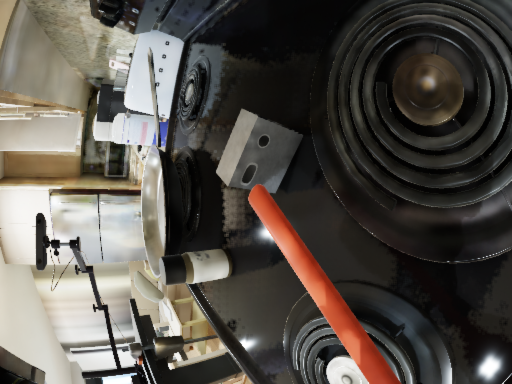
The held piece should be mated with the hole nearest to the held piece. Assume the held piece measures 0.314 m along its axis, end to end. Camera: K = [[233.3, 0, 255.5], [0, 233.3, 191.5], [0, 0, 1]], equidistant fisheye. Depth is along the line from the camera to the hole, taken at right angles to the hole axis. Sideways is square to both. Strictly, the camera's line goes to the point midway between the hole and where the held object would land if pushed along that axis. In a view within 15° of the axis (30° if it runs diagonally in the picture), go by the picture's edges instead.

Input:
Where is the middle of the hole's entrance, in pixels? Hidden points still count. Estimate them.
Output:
(249, 174)
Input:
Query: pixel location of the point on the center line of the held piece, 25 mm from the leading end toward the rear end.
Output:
(268, 212)
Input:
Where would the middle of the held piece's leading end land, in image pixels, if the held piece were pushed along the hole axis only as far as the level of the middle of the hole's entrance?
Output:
(239, 175)
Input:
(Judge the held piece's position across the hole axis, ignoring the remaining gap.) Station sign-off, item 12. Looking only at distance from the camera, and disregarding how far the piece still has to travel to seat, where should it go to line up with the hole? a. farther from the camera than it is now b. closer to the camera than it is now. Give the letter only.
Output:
a
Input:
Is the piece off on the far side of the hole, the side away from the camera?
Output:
No
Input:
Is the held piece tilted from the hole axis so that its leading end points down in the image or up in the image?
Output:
up
